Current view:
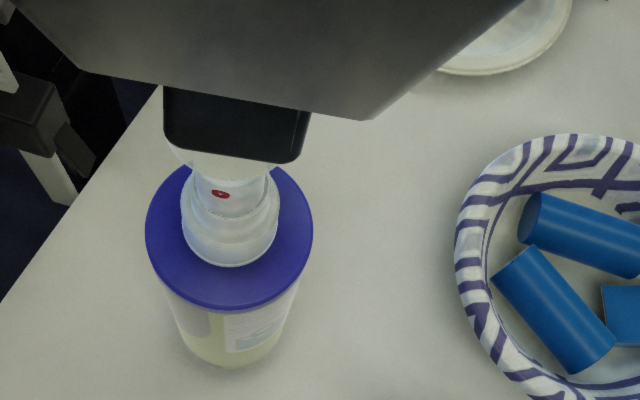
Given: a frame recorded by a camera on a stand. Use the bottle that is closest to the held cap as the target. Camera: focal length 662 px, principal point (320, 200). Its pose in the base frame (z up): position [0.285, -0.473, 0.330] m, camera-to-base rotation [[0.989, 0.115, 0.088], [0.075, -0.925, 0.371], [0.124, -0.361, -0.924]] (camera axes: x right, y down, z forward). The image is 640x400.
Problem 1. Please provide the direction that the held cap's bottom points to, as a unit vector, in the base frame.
[-0.09, -0.18, -0.98]

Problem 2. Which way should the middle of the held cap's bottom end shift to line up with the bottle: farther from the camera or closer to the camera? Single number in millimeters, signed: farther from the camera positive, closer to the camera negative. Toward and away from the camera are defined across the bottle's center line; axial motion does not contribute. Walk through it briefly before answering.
Bottom at (228, 128), bottle at (229, 153)
Gap along the axis ≈ 24.7 mm
Pushed straight on, it lands at (229, 178)
Its miss has a component of 24.9 px closer to the camera
Scale that way ≈ 3.98 px/mm
Offset = 24.9 / 3.98 = 6.3 mm
Answer: 6.3

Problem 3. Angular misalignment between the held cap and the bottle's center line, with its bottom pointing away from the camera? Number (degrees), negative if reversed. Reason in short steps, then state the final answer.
Bottom at (228, 128)
10 mm back along its center line: (234, 94)
If it were straight, that would be at (228, 102)
The difference has a component of 8.3 px farther from the camera
At about 4.87 px/mm, that's 8.3 / 4.87 = 1.7 mm
Its tail end leans asin(1.7 / 10) = 10° that way, so its bottom points closer to the camera
Answer: -10

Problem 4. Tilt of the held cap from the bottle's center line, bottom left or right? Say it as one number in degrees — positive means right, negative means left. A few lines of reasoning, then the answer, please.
Bottom at (228, 128)
10 mm back along its center line: (234, 94)
If it were straight, that would be at (228, 102)
The difference has a component of 6.0 px right
At about 5.6 px/mm, that's 6.0 / 5.6 = 1.1 mm
Its tail end leans asin(1.1 / 10) = 6° that way, so its bottom points left
Answer: -6

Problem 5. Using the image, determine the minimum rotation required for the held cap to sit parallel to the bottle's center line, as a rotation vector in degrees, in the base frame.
[11, -5, 0]

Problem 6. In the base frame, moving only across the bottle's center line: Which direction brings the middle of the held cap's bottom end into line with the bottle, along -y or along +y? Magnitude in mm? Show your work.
Move right ≈ 0.2 mm, along [0.99, 0.13, 0.00]
Move farther from the camera ≈ 6.3 mm, along [-0.13, 0.99, 0.00]
y: 0.2 × 0.13 + 6.3 × 0.99 = 6.3 mm
Answer: +y, 6.3 mm

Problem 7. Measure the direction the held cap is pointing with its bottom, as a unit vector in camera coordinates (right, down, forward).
[-0.22, 0.51, 0.83]

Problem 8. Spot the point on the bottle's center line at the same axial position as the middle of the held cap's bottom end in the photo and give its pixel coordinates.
(229, 99)
